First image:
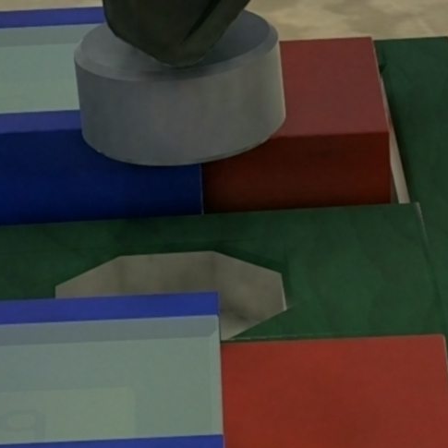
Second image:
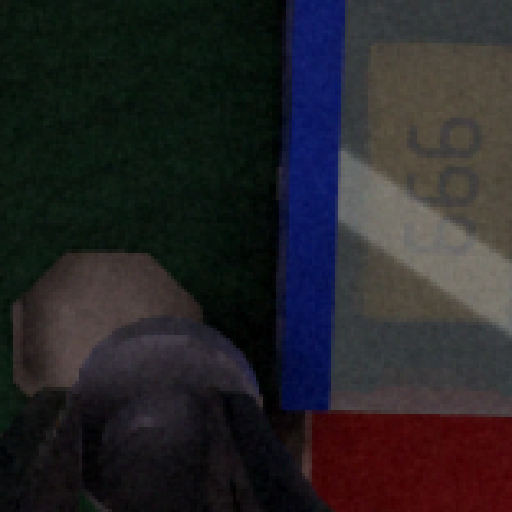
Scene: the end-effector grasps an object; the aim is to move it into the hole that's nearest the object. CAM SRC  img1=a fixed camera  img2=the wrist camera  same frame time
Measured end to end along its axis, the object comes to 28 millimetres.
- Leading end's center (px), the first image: [184, 129]
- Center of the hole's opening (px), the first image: [169, 292]
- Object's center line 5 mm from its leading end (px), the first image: [181, 93]
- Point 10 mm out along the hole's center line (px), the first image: [166, 220]
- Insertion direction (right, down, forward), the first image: [0.03, 0.91, 0.42]
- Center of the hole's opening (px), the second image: [106, 347]
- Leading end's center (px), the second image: [166, 407]
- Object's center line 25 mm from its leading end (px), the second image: [159, 469]
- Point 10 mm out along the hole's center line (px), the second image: [99, 366]
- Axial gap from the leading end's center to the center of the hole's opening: 18.1 mm
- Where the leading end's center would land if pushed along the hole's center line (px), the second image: [171, 367]
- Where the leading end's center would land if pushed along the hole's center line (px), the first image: [191, 259]
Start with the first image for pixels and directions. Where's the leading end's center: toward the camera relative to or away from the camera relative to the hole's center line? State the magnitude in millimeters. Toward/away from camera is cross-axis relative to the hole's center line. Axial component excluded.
Away, 10.0 mm
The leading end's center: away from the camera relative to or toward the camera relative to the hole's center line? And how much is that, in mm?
Away, 10.0 mm
